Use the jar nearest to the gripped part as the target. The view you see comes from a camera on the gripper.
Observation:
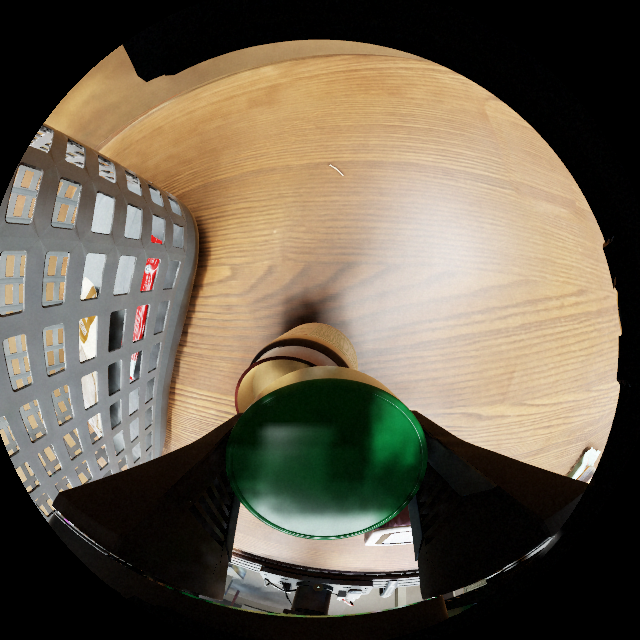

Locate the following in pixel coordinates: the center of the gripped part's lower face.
(326, 448)
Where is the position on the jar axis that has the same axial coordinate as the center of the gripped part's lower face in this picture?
(273, 440)
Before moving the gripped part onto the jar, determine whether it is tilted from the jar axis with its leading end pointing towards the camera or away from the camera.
away
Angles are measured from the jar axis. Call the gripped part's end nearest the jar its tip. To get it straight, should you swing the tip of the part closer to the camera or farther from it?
closer
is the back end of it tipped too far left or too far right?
right
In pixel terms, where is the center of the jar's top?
(288, 413)
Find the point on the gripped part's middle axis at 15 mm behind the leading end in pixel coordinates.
(327, 469)
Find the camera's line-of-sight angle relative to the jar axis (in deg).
35
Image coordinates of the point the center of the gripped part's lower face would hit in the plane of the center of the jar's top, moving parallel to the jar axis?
(332, 419)
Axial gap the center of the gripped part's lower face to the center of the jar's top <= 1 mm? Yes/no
no
